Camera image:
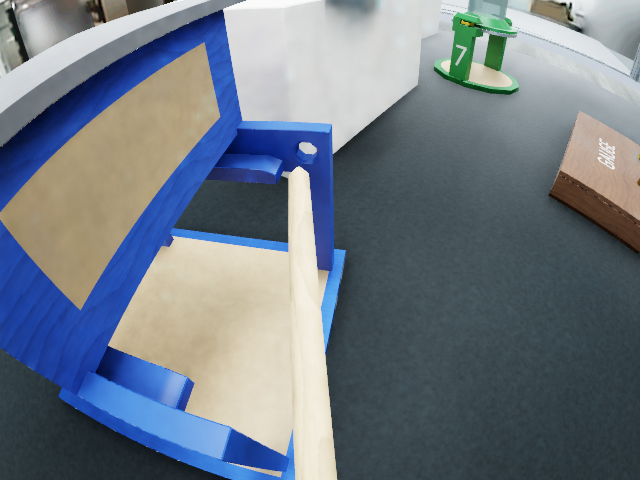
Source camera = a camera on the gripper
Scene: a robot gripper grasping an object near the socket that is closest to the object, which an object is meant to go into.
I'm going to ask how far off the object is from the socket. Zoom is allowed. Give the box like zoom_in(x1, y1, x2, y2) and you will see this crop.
zoom_in(230, 100, 350, 220)
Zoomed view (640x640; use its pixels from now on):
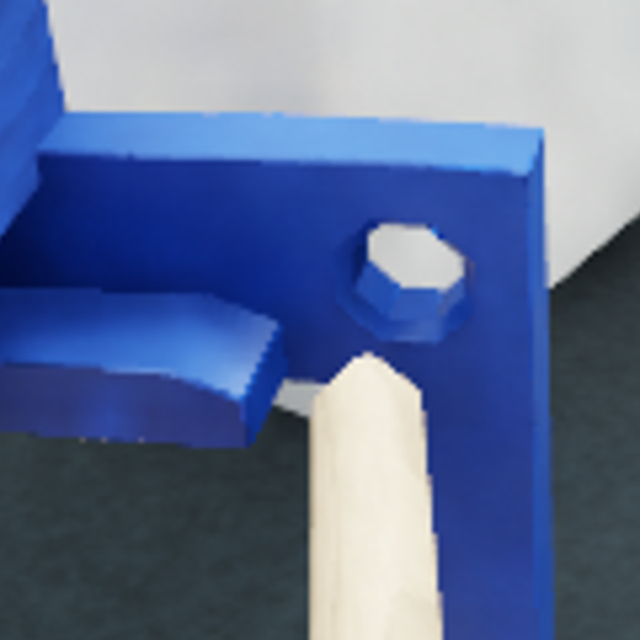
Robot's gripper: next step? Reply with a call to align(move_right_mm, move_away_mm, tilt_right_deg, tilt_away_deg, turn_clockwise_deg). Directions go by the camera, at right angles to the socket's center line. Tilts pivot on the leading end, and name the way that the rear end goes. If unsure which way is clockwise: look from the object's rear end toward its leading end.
align(0.0, -0.3, -12, 11, 0)
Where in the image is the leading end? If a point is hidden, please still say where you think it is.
x=366, y=373
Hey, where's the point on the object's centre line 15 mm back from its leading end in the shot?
x=370, y=482
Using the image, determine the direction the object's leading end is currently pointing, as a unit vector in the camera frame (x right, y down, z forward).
[-0.07, -0.68, 0.73]
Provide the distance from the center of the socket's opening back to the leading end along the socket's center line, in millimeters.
12.6
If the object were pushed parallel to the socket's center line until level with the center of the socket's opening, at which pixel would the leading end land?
x=403, y=284
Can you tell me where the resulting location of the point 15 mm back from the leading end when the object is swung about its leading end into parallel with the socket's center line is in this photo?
x=316, y=497
